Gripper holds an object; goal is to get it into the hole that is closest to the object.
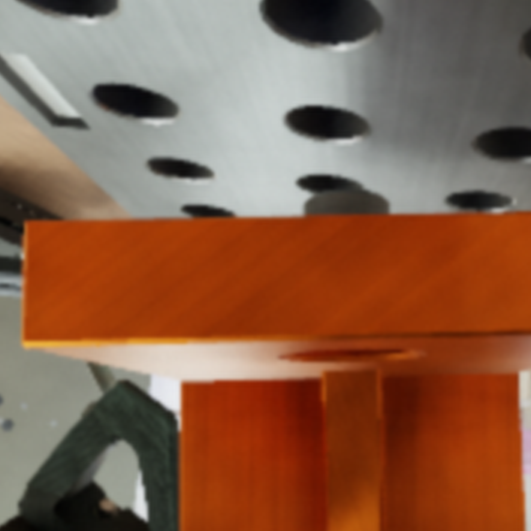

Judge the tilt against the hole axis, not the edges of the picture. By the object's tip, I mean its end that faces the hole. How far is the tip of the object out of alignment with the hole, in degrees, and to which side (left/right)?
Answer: 7.2 degrees, left
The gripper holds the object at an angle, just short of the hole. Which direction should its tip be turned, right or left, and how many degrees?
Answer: Right, 7.2 degrees
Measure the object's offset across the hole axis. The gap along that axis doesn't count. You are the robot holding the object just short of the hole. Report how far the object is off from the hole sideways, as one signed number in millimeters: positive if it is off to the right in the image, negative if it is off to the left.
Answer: +3.2 mm
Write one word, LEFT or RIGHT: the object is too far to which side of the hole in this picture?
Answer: RIGHT
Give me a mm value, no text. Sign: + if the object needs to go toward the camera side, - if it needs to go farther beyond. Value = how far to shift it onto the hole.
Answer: -6.6
